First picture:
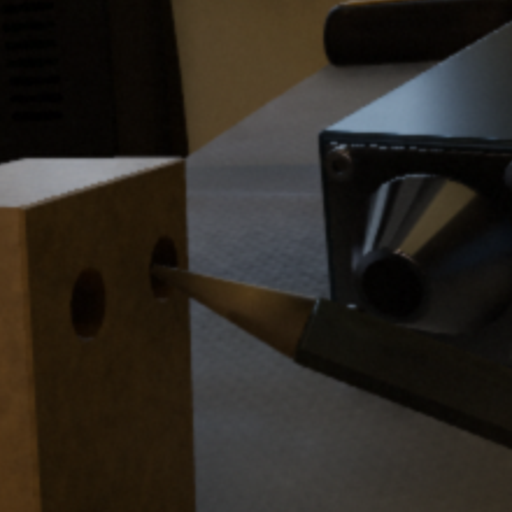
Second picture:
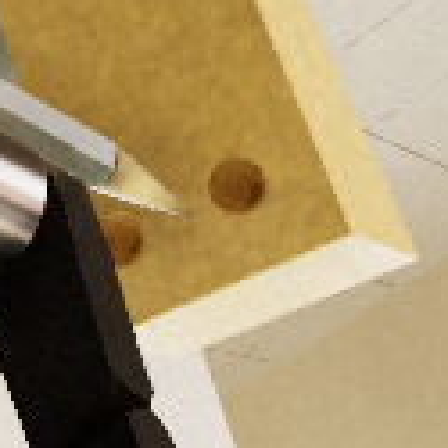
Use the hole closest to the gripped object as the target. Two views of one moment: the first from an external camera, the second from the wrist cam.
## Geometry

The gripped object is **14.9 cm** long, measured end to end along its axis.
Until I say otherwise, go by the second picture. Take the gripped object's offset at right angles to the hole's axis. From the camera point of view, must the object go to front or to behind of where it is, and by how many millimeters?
To front, 2.5 mm

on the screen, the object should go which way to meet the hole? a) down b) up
b

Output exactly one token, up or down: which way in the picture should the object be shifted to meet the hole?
up

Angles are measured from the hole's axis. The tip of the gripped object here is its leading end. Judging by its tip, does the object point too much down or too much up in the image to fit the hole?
down

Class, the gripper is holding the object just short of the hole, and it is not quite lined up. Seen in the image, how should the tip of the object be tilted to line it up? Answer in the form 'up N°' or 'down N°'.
up 8°

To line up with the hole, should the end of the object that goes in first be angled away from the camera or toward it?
away

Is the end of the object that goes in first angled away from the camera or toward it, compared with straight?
toward

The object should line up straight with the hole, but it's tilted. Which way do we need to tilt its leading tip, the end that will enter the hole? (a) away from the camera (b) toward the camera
a
